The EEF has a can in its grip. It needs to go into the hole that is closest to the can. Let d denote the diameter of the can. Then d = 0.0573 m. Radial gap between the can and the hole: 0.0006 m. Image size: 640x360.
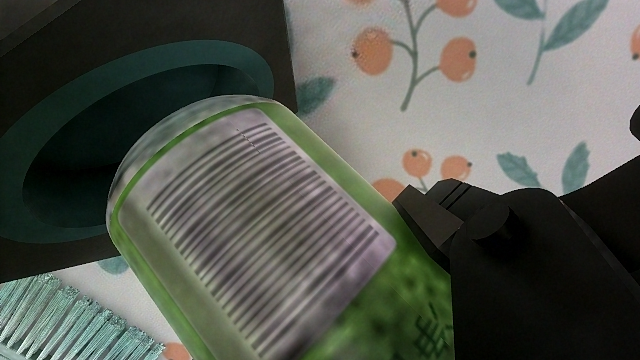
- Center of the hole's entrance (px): (173, 153)
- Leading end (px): (206, 163)
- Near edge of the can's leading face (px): (166, 111)
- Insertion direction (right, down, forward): [-0.66, -0.75, 0.07]
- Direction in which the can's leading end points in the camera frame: [-0.69, -0.68, 0.24]
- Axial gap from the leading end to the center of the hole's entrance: 5 mm
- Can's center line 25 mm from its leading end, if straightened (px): (260, 227)
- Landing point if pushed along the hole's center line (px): (196, 152)
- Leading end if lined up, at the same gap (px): (183, 166)
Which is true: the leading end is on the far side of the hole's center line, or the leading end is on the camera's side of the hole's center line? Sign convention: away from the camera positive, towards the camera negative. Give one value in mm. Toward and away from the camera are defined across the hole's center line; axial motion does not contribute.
7
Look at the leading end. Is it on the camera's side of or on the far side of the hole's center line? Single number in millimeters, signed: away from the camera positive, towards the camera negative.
7
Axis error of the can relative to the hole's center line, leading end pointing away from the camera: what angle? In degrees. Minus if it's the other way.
11
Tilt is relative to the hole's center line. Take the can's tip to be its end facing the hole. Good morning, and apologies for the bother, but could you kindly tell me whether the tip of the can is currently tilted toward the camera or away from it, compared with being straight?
Away
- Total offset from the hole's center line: 9 mm
